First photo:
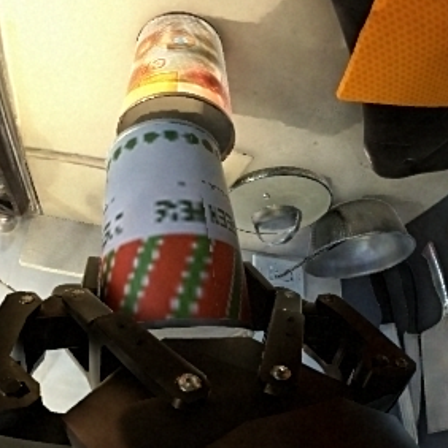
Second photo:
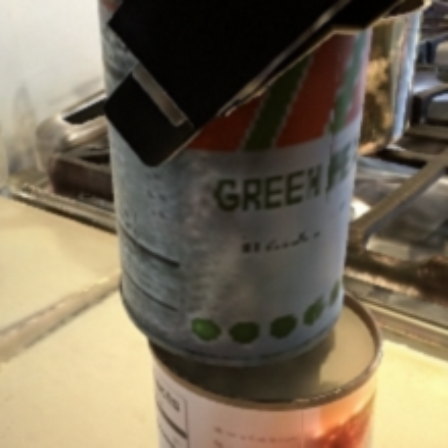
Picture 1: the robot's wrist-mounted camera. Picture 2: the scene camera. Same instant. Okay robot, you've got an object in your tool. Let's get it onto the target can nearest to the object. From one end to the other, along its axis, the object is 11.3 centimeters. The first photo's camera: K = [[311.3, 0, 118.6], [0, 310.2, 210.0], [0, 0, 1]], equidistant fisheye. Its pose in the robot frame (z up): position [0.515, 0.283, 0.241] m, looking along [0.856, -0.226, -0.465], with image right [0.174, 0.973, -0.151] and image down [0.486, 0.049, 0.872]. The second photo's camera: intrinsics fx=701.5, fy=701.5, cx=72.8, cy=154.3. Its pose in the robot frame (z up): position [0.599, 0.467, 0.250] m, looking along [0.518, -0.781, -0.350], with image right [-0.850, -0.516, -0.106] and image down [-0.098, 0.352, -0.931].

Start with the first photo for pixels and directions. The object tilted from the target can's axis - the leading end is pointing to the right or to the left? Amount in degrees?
7.7 deg left
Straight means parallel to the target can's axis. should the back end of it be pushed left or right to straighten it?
left
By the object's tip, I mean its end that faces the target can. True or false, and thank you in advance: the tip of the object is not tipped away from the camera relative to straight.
False
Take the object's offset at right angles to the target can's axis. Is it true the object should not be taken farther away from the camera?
Yes
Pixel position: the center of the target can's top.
[175, 140]
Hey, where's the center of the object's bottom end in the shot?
[163, 163]
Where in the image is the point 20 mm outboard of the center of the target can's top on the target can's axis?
[174, 165]
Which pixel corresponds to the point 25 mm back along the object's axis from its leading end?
[166, 193]
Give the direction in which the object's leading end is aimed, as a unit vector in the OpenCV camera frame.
[0.03, -0.82, 0.57]
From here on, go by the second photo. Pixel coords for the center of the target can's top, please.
[259, 325]
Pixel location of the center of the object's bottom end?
[227, 284]
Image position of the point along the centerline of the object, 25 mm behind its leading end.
[228, 226]
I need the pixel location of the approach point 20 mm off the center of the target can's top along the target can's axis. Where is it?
[258, 272]
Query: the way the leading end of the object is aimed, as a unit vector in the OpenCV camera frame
[0.10, 0.86, 0.50]
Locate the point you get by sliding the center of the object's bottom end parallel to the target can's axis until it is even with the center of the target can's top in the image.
[228, 304]
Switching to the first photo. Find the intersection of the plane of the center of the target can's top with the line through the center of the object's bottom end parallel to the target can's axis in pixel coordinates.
[164, 153]
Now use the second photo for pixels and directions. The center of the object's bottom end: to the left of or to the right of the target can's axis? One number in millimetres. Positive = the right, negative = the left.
-10
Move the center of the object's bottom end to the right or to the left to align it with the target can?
right
